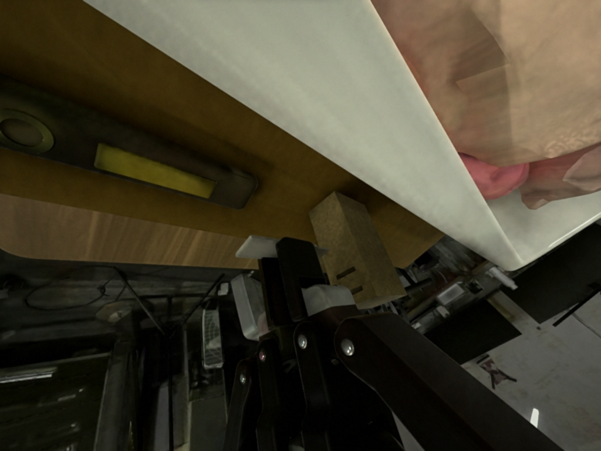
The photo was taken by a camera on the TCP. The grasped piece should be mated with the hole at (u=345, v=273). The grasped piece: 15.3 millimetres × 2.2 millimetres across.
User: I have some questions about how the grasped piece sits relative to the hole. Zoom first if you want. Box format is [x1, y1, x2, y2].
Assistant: [240, 180, 390, 330]
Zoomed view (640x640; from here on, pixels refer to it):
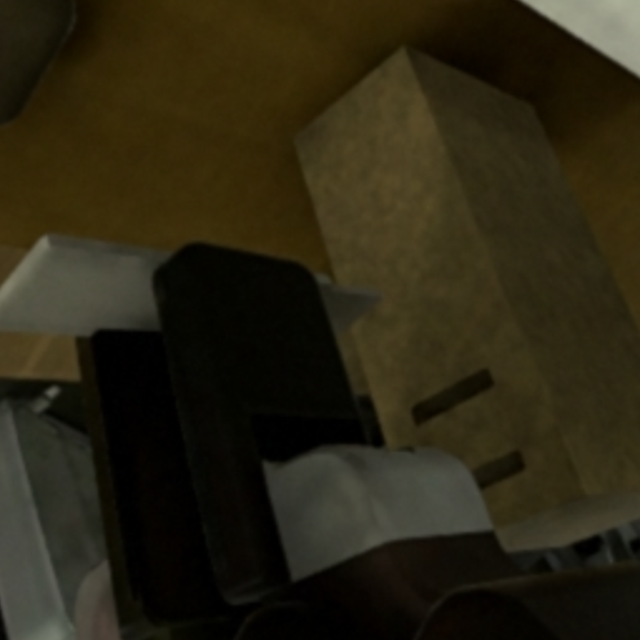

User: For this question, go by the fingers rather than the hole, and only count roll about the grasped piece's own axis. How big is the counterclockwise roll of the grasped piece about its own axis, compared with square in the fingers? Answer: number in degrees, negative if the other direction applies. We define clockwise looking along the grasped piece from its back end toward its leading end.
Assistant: 7

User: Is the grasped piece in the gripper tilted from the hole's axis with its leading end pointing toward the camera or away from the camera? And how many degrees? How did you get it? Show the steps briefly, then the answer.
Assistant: If it were straight, the grasped piece would be seen about 42° from end-on
It's seen about 41° from end-on
Its back end leans 42 - 41 = 1° toward the camera, so its leading end points away from the camera
So: 1° away

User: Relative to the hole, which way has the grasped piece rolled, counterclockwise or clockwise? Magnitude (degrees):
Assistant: 7° counterclockwise

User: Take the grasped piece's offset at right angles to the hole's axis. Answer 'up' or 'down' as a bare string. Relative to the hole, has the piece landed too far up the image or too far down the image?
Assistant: up

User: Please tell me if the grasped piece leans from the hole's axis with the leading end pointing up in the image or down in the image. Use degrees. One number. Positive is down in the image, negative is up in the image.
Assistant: -2

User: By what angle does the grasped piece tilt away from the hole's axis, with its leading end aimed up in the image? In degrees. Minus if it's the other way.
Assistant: 2

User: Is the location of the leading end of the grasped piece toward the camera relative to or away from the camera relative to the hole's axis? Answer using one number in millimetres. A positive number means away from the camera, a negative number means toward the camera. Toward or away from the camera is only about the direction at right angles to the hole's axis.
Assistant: 2.8

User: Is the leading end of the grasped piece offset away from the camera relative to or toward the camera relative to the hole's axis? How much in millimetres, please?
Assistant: 2.8 mm away

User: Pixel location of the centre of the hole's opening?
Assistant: (450,397)

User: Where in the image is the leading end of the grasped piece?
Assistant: (355,317)

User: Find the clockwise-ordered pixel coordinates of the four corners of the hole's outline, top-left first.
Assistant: (409,407), (487,366), (495,386), (415,427)

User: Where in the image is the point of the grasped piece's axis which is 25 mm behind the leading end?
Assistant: (228,303)

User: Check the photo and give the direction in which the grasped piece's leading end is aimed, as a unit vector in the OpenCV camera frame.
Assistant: [0.72, 0.16, 0.67]

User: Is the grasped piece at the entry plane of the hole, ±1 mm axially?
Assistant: no

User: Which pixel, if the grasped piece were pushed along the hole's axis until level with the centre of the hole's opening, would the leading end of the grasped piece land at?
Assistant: (442,331)

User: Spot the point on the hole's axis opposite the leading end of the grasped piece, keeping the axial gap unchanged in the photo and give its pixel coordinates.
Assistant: (362,389)
